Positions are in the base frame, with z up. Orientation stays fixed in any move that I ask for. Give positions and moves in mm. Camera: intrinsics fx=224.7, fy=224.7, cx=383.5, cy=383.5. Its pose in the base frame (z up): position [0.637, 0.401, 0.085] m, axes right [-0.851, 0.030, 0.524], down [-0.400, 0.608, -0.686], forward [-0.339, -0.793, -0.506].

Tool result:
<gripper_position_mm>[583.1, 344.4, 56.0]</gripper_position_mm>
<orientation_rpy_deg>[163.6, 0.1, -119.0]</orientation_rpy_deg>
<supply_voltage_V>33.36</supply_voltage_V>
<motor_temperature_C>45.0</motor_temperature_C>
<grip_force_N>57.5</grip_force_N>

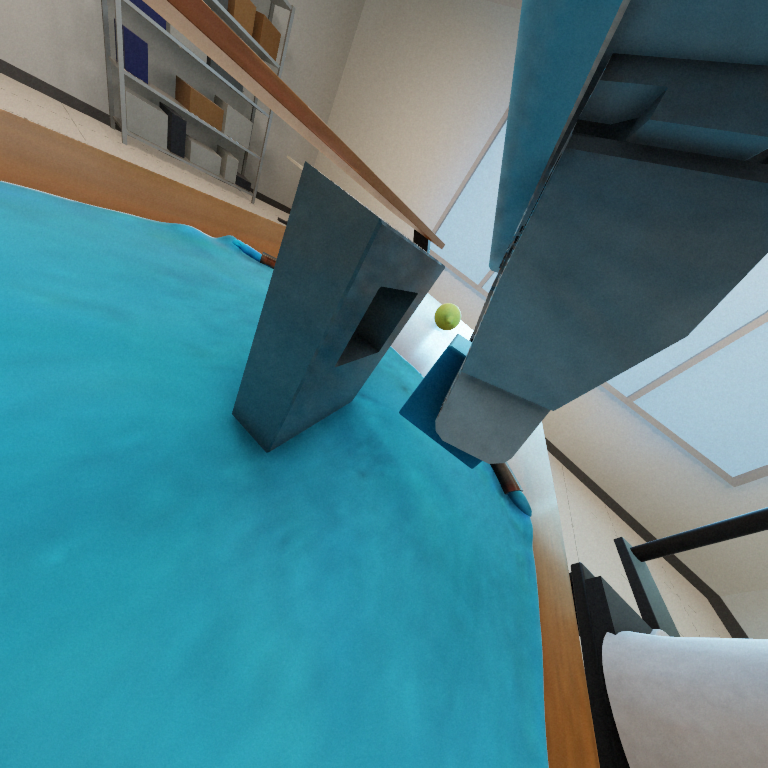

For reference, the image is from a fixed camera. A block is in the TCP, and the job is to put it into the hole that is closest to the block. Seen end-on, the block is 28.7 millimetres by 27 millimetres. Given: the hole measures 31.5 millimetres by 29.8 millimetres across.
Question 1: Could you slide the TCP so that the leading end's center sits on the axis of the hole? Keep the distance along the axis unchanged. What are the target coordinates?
[584.4, 346.4, 56.3]
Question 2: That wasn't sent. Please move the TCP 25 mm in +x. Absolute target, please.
[608.1, 344.4, 56.0]
